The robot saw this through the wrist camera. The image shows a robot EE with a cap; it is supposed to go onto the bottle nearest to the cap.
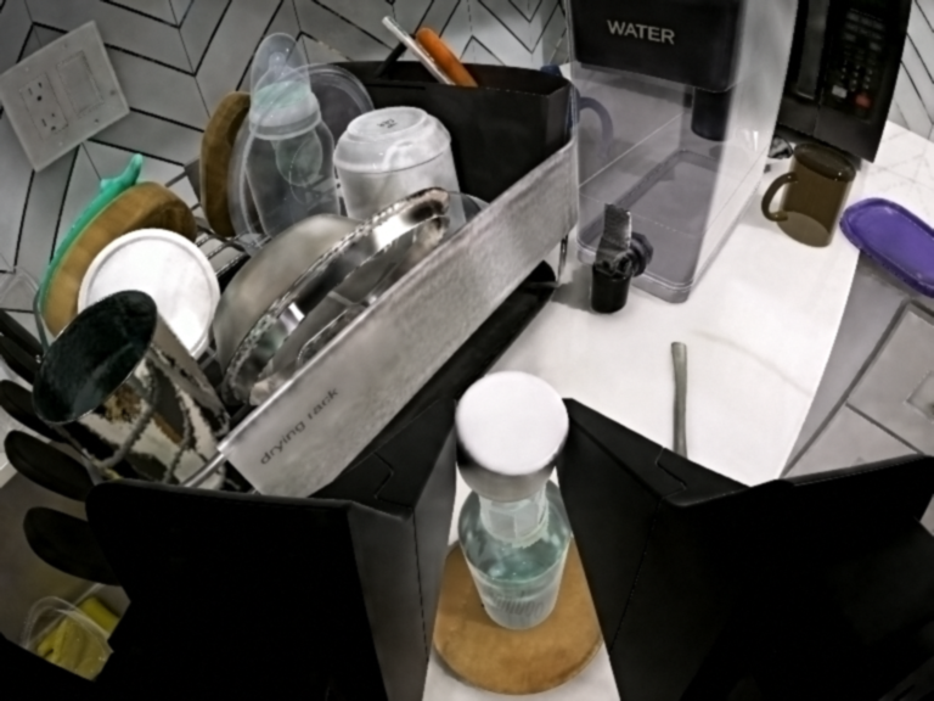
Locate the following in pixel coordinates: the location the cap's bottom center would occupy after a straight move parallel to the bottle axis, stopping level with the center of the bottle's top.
(508, 485)

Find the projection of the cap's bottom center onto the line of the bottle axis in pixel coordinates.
(509, 455)

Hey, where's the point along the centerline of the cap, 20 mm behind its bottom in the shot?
(512, 421)

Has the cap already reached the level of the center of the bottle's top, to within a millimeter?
no

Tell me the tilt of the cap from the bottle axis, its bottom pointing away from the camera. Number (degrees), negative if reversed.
+10

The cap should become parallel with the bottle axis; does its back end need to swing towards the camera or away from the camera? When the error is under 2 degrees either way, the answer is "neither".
away

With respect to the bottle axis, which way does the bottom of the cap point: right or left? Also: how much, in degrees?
left, 5 degrees

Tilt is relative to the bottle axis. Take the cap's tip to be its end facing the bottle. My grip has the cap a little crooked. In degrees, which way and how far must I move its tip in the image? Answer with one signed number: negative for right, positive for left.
-5°

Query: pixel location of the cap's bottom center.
(505, 455)

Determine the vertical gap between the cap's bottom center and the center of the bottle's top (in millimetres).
16.1 mm

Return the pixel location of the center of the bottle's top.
(511, 485)

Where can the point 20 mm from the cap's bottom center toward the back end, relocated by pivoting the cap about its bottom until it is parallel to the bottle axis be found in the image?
(500, 406)
